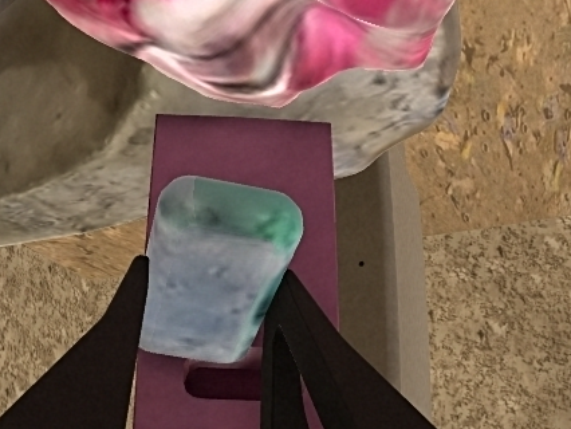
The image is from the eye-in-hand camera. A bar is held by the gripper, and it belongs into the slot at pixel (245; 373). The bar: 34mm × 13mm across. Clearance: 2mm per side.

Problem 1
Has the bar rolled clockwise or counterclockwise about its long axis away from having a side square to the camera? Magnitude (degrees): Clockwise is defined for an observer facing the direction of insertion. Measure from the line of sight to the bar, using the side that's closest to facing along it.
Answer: 12° counterclockwise
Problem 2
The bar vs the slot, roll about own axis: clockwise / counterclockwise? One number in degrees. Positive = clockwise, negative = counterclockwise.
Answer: 3
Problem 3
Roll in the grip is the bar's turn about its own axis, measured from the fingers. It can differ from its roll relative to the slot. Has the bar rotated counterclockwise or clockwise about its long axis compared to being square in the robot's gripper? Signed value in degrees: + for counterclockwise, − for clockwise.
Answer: -1
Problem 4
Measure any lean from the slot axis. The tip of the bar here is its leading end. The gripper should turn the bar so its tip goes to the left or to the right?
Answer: So the tip goes to the right.
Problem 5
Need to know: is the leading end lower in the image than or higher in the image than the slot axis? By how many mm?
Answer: 5.4 mm higher
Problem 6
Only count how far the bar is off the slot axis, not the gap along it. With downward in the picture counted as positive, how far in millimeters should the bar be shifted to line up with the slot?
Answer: +5.4 mm
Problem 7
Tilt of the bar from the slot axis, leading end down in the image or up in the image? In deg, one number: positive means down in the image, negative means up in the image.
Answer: 20
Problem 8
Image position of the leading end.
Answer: (186, 345)
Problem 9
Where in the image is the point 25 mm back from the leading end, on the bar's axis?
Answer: (204, 294)
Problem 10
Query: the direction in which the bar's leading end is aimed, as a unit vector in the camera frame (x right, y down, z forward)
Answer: [-0.21, 0.69, 0.69]
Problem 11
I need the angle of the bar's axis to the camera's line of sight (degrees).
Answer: 35
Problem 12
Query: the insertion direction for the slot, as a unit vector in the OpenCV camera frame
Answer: [-0.04, 0.41, 0.91]
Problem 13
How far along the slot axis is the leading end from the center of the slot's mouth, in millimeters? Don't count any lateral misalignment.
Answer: Can't tell exactly when looking along the axis: roughly 3 to 25 mm. A side view would help.
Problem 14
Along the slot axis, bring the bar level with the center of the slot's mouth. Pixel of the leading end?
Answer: (186, 355)
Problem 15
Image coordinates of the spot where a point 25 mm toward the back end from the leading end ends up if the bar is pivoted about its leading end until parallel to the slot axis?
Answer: (187, 324)
